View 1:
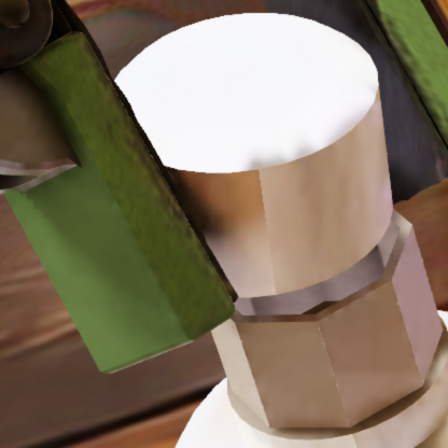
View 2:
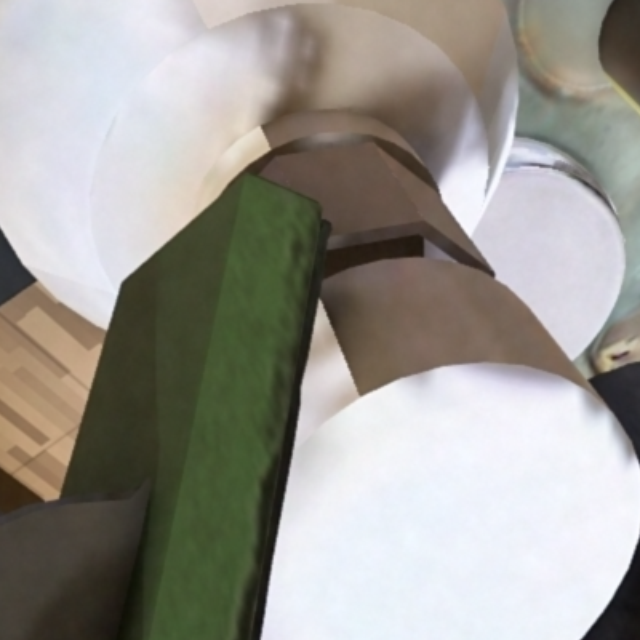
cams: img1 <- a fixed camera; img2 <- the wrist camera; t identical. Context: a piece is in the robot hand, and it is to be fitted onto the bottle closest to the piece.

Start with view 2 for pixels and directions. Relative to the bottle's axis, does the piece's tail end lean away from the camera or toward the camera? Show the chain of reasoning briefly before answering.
Leading end at (392, 416)
20 mm back along its center line: (457, 562)
If it were straight, that would be at (472, 583)
The difference has a component of 23.2 px toward the camera
At about 8.27 px/mm, that's 23.2 / 8.27 = 2.8 mm
Its tail end leans asin(2.8 / 20) = 8° that way, so its leading end points away from the camera
Final answer: Toward
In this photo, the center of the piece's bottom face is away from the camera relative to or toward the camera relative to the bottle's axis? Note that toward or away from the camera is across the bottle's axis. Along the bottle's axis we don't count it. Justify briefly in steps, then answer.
View 2: leading end at (392, 416), bottle at (370, 342)
View 1: leading end at (259, 216), bottle at (304, 253)
Let g be the gap along the axis, d the offset away from view 2's camera, and s the offset to the right in view 2
s ≈ -1.2 mm
In view 2 it looks 7.1 mm out along the axis: 0.65 g + 0.76 d + 0.01 s = 7.1
In view 1 it looks -3.9 mm across the axis (right is positive): -0.99 d - 0.12 s = -3.9
Solving: g = 6.2 mm, d = 4.1 mm
Final answer: Away
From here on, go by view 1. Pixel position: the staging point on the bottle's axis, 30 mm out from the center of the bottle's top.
(241, 59)
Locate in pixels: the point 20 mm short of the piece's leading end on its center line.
(239, 81)
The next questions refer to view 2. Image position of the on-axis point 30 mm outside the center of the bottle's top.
(490, 585)
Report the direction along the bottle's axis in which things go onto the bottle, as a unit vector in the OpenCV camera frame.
[-0.32, -0.43, 0.85]
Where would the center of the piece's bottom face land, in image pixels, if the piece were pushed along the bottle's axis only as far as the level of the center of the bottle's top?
(373, 375)
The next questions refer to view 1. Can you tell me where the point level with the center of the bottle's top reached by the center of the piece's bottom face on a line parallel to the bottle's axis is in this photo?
(271, 255)
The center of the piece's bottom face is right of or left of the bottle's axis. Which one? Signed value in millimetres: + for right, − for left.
-3.9
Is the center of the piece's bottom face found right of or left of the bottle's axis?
Left
